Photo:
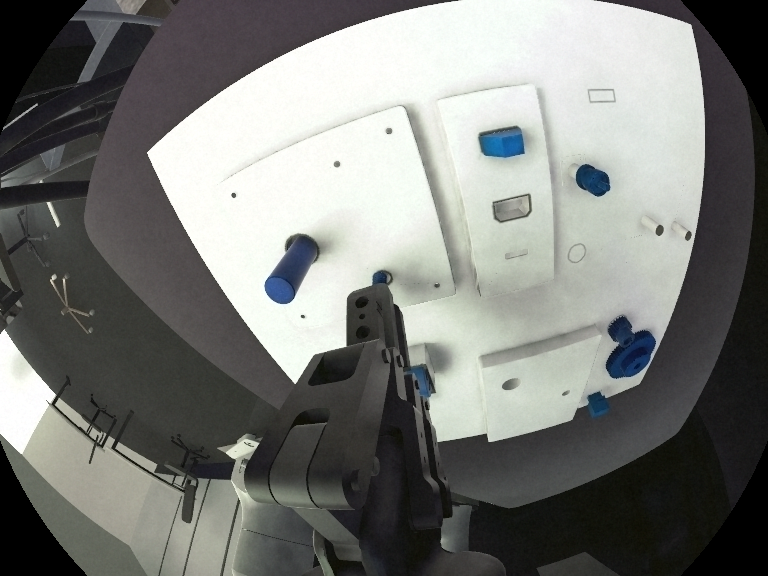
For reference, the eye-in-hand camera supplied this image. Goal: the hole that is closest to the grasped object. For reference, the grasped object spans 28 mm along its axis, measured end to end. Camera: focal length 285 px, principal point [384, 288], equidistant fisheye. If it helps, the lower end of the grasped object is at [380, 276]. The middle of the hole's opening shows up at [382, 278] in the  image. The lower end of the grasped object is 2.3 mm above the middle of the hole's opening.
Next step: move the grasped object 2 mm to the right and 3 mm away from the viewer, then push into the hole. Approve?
Not yet. Swing the grasped object's rear end 15° toward the viewer, pivoting on its leading end. Then make that move, and guide it straight in.
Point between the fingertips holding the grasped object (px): [376, 312]
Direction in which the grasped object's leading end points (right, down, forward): [0.06, -0.77, 0.64]
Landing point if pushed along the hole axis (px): [380, 273]
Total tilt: 15°
